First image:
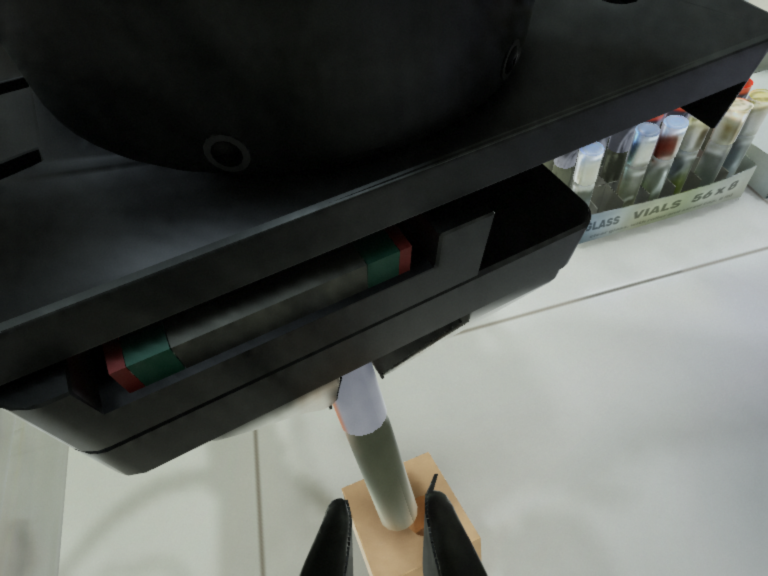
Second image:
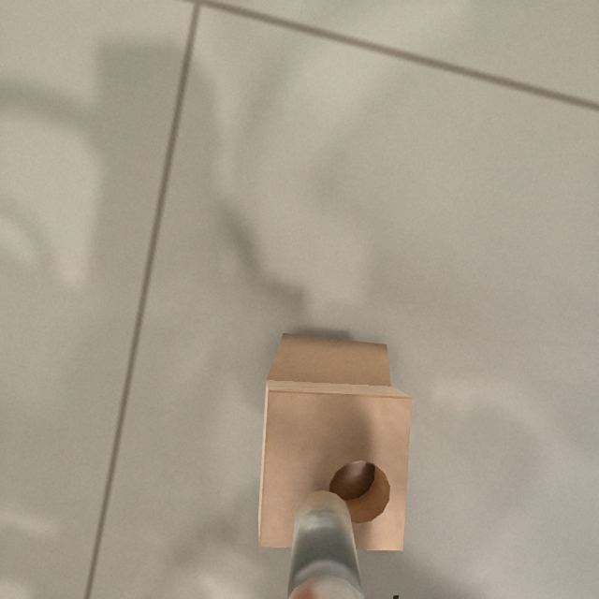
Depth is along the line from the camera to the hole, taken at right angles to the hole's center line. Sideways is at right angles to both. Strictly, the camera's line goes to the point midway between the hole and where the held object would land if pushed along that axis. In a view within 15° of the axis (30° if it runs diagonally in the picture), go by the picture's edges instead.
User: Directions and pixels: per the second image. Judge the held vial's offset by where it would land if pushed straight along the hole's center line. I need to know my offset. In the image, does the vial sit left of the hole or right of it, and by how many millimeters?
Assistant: Left of it, 12.2 mm
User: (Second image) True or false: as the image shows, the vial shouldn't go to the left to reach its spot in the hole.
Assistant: True
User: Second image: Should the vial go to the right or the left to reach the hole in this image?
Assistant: The right
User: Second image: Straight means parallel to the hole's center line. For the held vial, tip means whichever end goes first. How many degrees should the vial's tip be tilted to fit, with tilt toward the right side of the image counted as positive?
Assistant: -5.2°
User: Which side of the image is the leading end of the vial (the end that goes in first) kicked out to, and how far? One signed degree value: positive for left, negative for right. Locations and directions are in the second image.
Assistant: -5.2°
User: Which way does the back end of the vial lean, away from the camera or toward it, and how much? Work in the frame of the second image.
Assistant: Toward the camera, 2.6 degrees.
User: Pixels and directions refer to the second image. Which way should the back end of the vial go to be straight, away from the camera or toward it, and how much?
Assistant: Away from the camera, 2.6 degrees.
